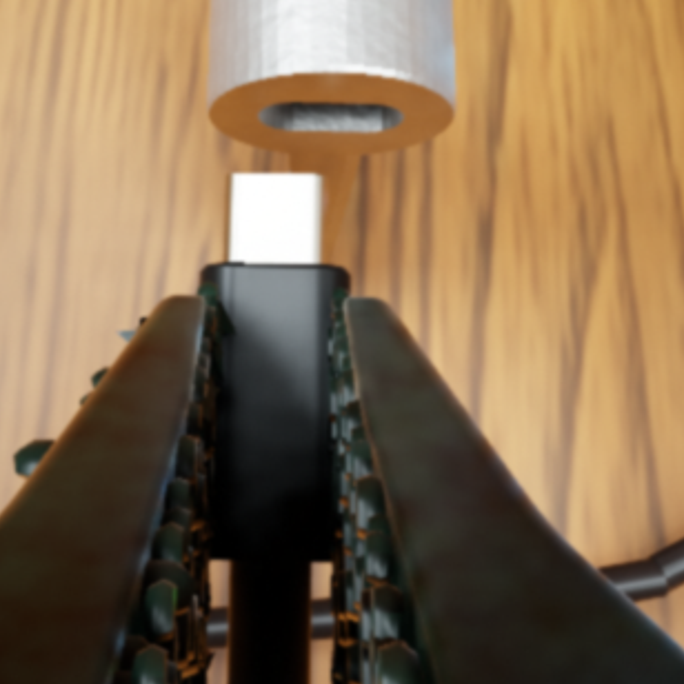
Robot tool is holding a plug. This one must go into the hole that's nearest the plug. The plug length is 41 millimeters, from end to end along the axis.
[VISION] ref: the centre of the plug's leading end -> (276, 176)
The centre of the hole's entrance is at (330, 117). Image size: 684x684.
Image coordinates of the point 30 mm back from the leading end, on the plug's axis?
(270, 574)

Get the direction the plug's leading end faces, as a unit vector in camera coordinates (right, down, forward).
[0.02, -0.95, 0.32]

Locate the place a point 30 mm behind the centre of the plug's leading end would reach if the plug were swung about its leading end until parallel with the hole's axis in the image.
(269, 574)

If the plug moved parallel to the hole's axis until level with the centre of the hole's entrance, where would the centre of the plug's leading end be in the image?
(278, 86)

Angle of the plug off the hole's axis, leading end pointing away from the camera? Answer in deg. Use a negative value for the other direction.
-4.0

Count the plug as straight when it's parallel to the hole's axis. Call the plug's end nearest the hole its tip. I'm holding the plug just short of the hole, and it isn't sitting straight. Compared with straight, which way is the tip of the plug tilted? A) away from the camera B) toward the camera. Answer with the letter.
B

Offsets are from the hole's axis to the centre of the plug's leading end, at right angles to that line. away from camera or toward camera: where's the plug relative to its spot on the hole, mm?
toward camera, 7.3 mm

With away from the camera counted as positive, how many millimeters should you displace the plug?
7.3 mm

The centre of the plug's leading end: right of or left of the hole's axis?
Left
